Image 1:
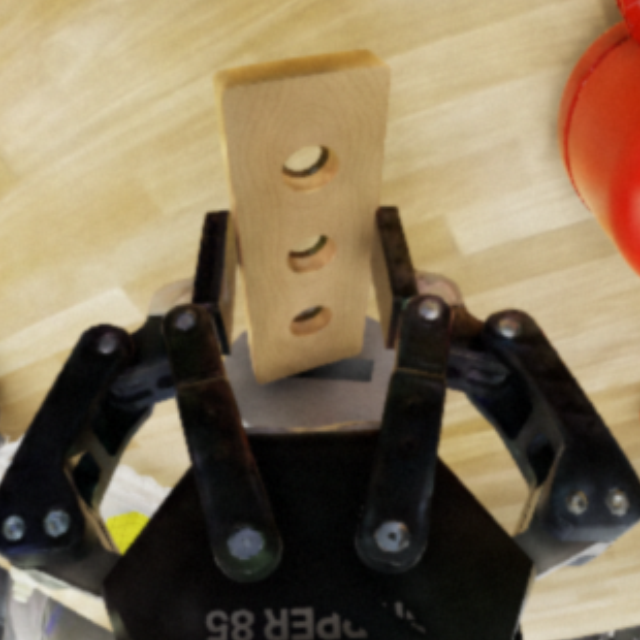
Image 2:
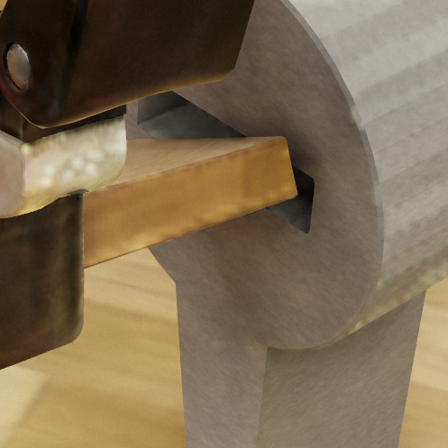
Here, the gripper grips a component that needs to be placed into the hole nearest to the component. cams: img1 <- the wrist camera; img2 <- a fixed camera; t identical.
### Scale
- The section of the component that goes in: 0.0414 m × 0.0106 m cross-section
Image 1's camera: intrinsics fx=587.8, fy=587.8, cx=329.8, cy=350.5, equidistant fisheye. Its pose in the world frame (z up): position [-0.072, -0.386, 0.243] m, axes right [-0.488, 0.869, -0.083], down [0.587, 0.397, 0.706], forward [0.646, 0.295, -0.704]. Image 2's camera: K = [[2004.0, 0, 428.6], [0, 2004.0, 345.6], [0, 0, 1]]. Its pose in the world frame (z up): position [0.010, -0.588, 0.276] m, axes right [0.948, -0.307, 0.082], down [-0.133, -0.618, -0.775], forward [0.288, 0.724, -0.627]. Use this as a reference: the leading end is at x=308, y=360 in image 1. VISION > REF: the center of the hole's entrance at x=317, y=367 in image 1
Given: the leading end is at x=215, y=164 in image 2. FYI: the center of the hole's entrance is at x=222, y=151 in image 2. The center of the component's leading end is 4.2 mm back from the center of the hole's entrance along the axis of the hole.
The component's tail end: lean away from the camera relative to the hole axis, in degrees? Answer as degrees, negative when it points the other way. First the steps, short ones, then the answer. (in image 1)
Leading end at x=308, y=360
50 mm back along its center line: x=307, y=263
If it were straight, that would be at x=305, y=248
The difference has a component of 13.1 px closer to the camera
At about 1.9 px/mm, that's 13.1 / 1.9 = 6.9 mm
Its tail end leans asin(6.9 / 50) = 8° that way, so its leading end points farther from the camera
So: -8
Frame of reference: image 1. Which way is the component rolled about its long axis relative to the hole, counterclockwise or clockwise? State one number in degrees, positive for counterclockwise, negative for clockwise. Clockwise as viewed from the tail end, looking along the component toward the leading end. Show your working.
Across its leading end, its midline runs from x=257, y=376 to x=357, y=345
Matched to the hole, that would run from x=255, y=356 to x=362, y=364
So it's rolled about 27° counterclockwise
So: 27
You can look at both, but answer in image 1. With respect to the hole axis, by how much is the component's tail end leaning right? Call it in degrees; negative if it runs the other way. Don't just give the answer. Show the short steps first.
Leading end at x=308, y=360
50 mm back along its center line: x=307, y=263
If it were straight, that would be at x=305, y=248
The difference has a component of 1.2 px right
At about 3.27 px/mm, that's 1.2 / 3.27 = 0.4 mm
Its tail end leans asin(0.4 / 50) = 0° that way
So: 0
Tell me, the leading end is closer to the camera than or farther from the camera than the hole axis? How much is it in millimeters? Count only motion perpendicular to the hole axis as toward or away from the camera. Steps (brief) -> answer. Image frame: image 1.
Image 1: leading end at x=308, y=360, hole at x=317, y=367
Image 2: leading end at x=215, y=164, hole at x=222, y=151
Let g be the gap along the axis, d the offset away from image 1's camera, and s the offset to the right in image 1
s ≈ -3.1 mm
In image 1 it looks 2.5 mm out along the axis: 0.69 g + 0.73 d + 0.01 s = 2.5
In image 2 it looks 1.4 mm across the axis (down is positive): 0.81 d - 0.58 s = 1.4
Solving: g = 4.2 mm, d = -0.5 mm
So: closer, 0.5 mm
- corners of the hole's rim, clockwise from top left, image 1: x=264, y=352, x=374, y=360, x=373, y=382, x=259, y=374
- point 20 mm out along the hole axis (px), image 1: x=316, y=328
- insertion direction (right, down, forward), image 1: [-0.01, 0.71, 0.71]
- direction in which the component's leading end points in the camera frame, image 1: [-0.02, 0.60, 0.80]
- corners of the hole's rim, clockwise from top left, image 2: x=136, y=68, x=314, y=178, x=311, y=238, x=137, y=126
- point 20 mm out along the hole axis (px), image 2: x=127, y=197
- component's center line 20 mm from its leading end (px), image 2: x=117, y=195
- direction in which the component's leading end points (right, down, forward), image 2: [0.68, -0.29, 0.67]
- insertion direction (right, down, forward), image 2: [0.68, -0.42, 0.60]
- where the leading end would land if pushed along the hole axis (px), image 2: x=235, y=155
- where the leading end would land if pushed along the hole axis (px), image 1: x=308, y=368
